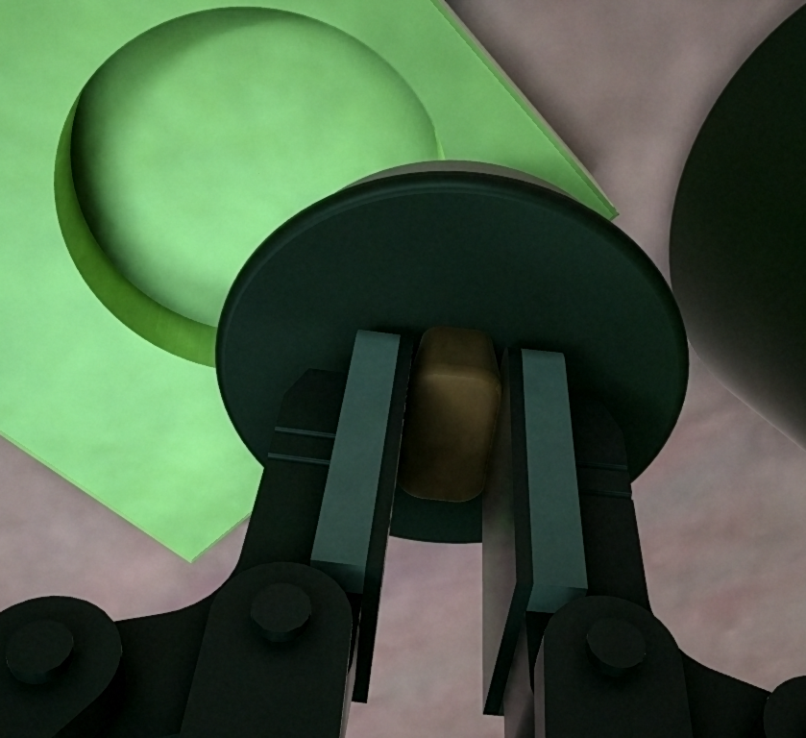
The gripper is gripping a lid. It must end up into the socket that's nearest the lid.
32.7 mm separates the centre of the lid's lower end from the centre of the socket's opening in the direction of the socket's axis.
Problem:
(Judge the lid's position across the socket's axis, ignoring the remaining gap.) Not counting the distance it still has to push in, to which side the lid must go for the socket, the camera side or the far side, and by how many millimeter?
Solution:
To the camera side, 7.0 mm.
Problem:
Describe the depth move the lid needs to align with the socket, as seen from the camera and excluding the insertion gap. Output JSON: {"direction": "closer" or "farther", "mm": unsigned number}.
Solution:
{"direction": "closer", "mm": 7.0}
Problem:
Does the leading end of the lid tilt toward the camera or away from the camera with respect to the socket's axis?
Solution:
toward
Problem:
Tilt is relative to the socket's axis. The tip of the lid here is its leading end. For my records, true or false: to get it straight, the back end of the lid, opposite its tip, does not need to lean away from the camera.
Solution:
True
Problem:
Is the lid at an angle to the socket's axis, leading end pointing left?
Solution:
no
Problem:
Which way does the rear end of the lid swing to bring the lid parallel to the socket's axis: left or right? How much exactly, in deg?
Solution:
10.0° right
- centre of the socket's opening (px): [257, 207]
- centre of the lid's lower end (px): [453, 324]
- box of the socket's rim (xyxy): [54, 7, 448, 372]
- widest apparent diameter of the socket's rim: 397 px
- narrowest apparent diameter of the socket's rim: 363 px
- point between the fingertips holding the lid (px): [448, 436]
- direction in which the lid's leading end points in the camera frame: [0.04, -0.63, 0.77]
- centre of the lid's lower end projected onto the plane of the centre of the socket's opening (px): [425, 229]
